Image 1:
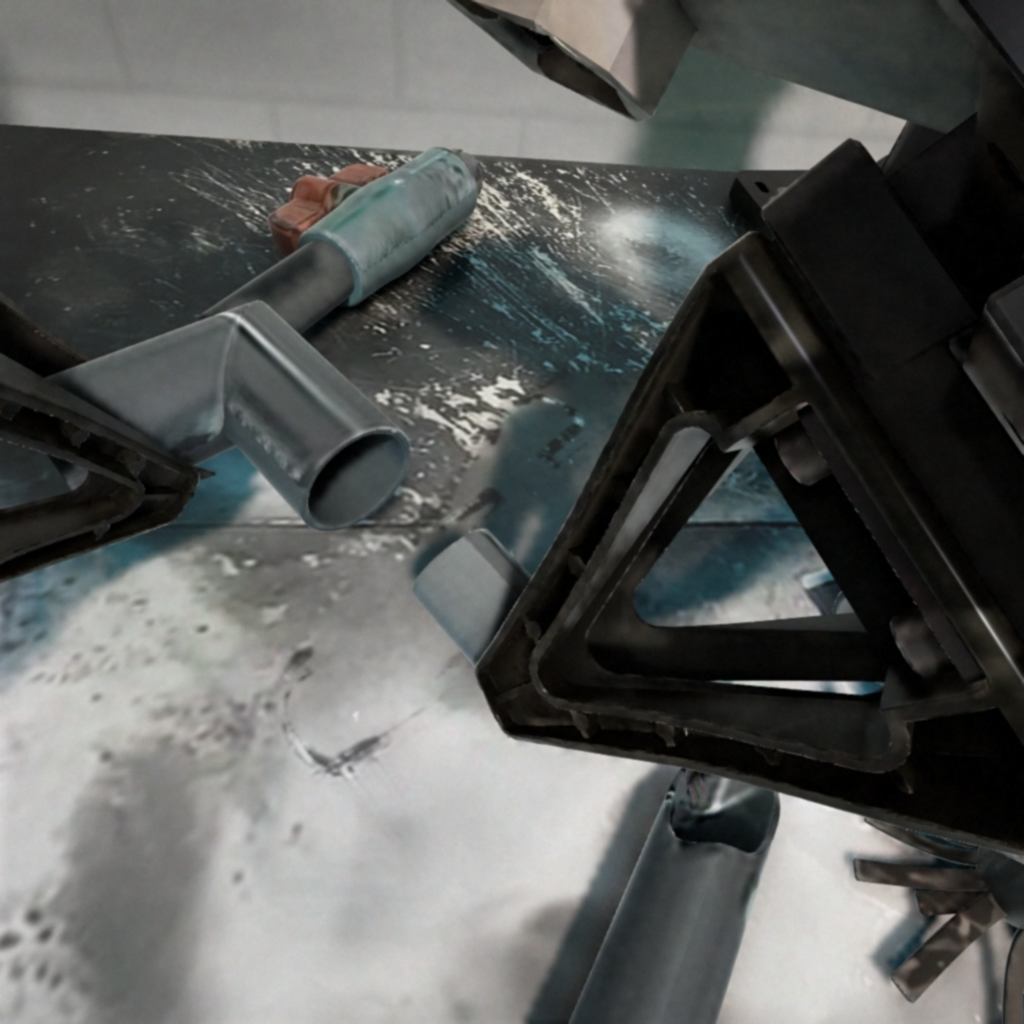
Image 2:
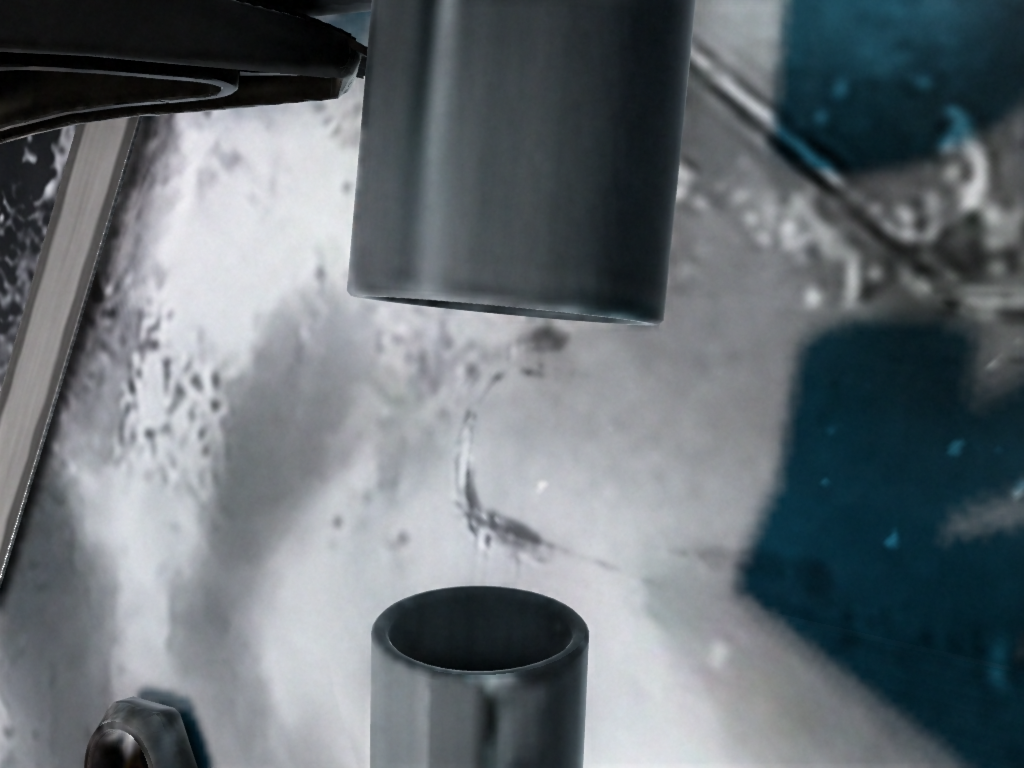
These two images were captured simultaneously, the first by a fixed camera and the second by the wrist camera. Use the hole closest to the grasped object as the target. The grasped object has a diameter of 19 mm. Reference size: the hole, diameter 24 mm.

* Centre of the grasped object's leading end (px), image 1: (449, 560)
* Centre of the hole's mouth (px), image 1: (359, 481)
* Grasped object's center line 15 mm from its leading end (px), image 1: (500, 617)
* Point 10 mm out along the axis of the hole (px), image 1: (388, 511)
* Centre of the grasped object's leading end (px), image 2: (480, 621)
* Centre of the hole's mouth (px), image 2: (504, 310)
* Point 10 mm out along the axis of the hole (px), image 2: (493, 422)
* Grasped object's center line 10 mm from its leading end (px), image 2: (477, 728)
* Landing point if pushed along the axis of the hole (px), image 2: (511, 310)
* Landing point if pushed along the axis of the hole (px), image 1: (364, 474)
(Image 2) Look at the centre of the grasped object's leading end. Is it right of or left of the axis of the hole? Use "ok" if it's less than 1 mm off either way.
ok
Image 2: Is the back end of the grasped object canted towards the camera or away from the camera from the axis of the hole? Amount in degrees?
Away, 6 degrees
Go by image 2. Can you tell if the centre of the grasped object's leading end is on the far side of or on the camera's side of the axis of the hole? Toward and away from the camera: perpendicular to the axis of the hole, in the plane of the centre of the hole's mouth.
Camera's side
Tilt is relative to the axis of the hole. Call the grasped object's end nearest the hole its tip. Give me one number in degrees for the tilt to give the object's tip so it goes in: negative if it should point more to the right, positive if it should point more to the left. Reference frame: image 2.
-4°
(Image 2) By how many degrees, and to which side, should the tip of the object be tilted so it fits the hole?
4° to the right
